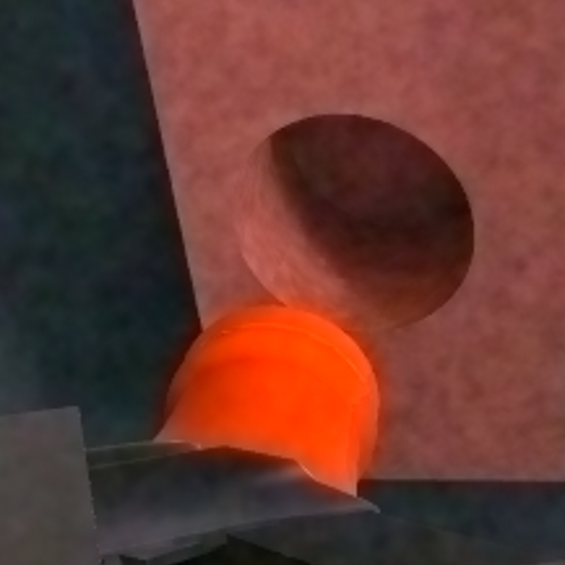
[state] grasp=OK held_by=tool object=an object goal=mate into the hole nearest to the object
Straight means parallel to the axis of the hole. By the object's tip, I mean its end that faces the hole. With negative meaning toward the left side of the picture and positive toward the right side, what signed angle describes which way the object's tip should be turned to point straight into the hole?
+3°
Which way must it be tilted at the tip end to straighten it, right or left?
right
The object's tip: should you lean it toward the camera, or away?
toward
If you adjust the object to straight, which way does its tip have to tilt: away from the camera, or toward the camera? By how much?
Toward the camera, 6 degrees
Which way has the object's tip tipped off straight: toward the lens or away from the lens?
Away from the lens, by 6°.
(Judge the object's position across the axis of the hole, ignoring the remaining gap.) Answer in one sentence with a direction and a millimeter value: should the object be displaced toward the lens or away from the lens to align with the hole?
It should be displaced 1.8 mm away from the lens.
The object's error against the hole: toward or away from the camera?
Toward
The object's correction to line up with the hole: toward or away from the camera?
Away
